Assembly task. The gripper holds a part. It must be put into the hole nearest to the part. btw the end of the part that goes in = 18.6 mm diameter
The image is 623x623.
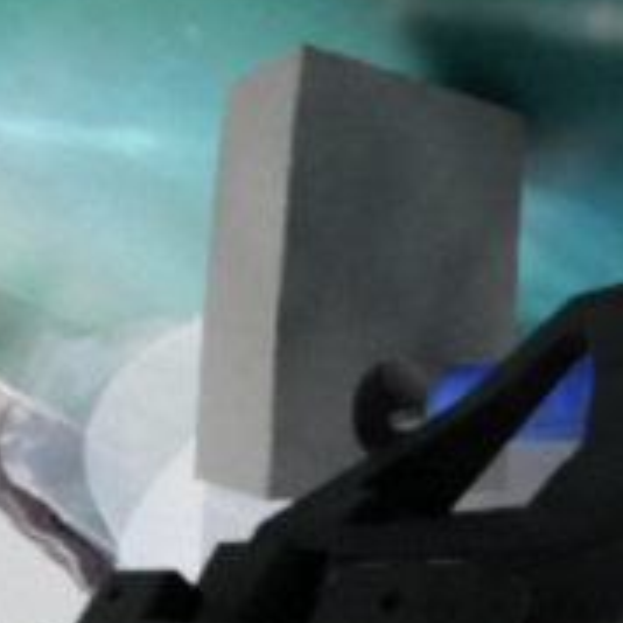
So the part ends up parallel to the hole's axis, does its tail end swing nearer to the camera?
yes

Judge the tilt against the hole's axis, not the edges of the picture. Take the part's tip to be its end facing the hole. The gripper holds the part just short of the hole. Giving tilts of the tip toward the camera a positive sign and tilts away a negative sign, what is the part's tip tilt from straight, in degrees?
+10°

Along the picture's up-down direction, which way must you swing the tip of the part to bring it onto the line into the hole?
Upward

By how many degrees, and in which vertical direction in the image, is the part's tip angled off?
11° down

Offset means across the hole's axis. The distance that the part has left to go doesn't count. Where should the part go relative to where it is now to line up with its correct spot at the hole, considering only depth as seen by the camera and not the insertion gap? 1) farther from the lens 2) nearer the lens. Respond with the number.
1

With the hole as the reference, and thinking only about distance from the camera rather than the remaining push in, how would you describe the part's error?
Closer to the camera than the target

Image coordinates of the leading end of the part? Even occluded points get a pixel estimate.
(395, 421)

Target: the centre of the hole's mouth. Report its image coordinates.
(396, 411)

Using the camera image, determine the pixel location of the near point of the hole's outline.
(352, 407)

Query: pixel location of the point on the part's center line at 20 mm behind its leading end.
(466, 409)

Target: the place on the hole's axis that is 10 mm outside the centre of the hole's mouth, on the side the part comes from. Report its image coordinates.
(424, 414)

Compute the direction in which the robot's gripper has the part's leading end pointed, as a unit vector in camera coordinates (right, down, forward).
[-0.76, 0.18, 0.63]

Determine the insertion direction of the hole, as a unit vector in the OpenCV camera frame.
[-0.63, 0.01, 0.78]

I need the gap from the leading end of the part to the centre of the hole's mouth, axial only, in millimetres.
2.5 mm

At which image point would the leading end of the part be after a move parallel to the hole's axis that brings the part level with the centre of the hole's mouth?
(388, 420)

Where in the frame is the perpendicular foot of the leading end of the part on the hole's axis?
(403, 412)

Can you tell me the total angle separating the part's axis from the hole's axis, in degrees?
15°
